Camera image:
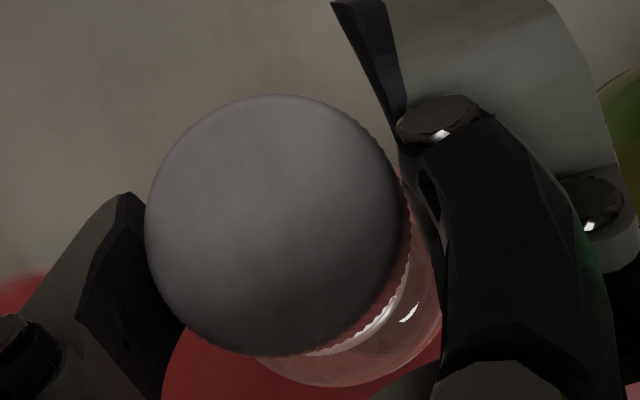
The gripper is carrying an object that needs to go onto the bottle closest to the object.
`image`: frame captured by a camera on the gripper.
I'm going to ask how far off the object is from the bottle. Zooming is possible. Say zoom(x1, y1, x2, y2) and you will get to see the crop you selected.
zoom(120, 40, 480, 400)
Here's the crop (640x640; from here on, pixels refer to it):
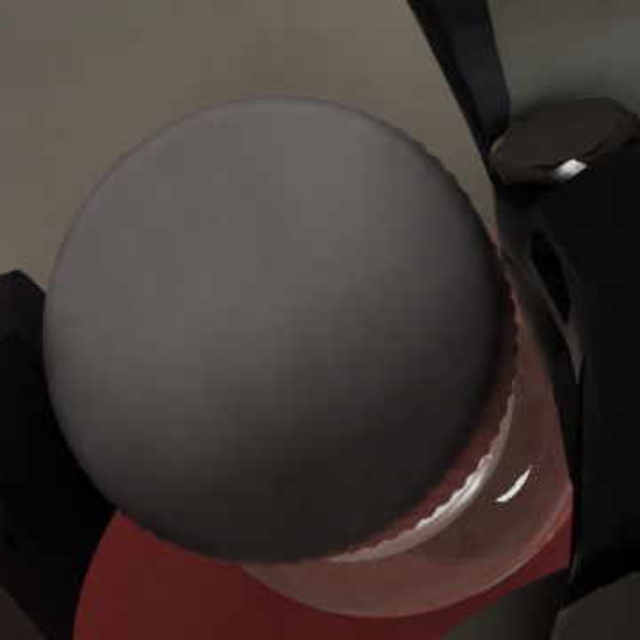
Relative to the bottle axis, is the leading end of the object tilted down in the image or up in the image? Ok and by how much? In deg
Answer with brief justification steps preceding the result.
Leading end at (306,342)
10 mm back along its center line: (280,330)
If it were straight, that would be at (280,328)
The difference has a component of 1.3 px down in the image
At about 10.73 px/mm, that's 1.3 / 10.73 = 0.1 mm
Its rear end leans asin(0.1 / 10) = 1° that way, so its leading end points up in the image
So: 1° up
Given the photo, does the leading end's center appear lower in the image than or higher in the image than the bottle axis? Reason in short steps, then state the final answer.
Leading end at (306,342), bottle at (331,382)
Gap along the axis ≈ 26.6 mm
Pushed straight on, it lands at (359,369)
Its miss has a component of 12.9 px up in the image
Scale that way ≈ 8.08 px/mm
Offset = 12.9 / 8.08 = 1.6 mm
So: Higher
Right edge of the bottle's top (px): (502,379)
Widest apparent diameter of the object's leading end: 421 px
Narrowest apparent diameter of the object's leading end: 404 px
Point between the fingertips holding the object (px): (272,231)
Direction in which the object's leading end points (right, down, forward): [0.20, 0.16, 0.97]
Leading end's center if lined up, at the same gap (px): (272,358)
